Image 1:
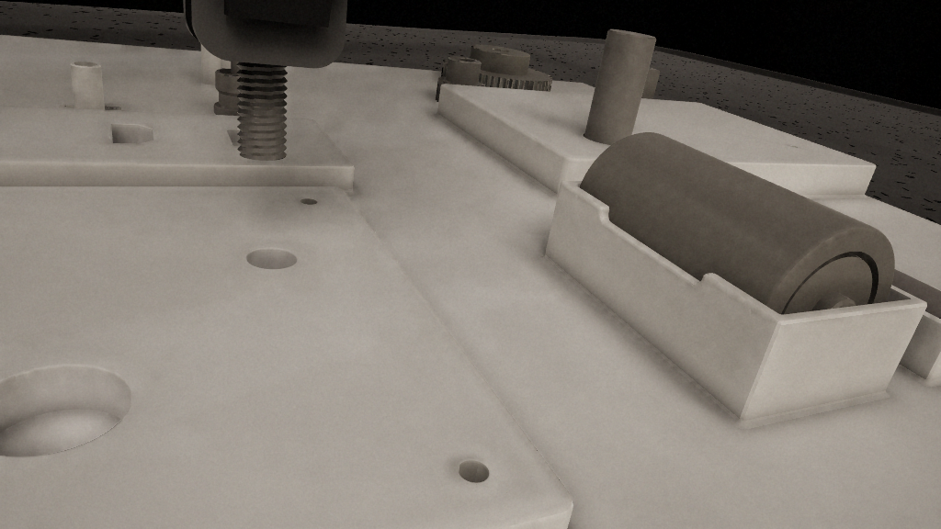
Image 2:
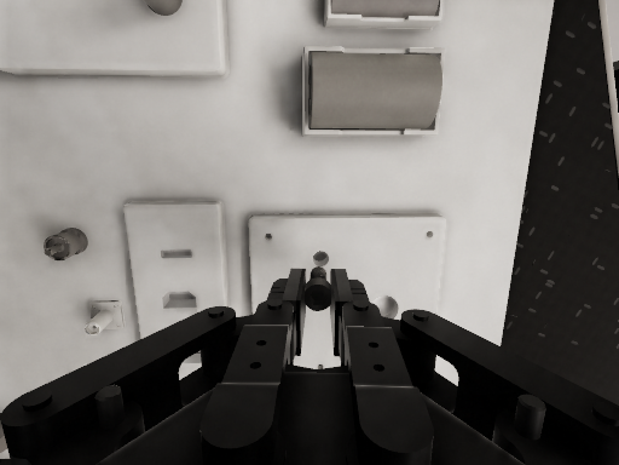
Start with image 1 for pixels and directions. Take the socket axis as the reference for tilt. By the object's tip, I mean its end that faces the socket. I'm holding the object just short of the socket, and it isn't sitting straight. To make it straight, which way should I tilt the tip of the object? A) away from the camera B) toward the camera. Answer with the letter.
A
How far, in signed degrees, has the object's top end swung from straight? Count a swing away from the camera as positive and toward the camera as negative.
+5°
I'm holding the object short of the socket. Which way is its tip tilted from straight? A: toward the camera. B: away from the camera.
A
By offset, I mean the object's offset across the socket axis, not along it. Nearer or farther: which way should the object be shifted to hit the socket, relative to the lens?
Nearer
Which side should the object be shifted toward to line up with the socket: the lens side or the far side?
the lens side
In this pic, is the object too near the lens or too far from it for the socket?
Too far
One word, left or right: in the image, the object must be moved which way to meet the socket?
right
